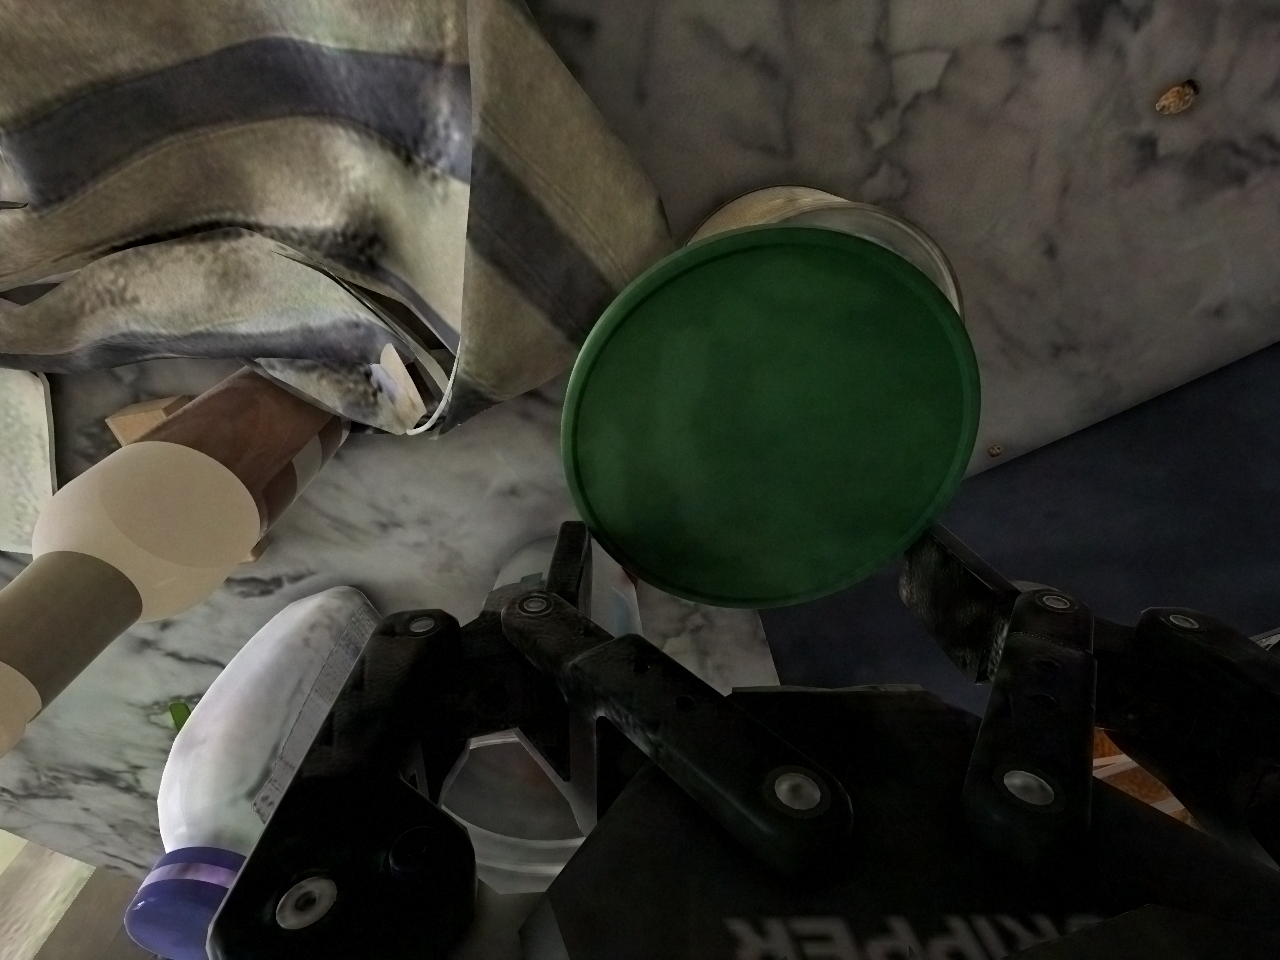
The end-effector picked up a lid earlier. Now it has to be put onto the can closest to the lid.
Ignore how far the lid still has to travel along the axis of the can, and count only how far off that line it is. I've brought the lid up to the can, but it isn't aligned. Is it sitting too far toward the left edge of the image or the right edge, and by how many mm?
The left edge, 27 mm
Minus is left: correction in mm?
27 mm
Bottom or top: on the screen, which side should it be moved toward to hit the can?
top
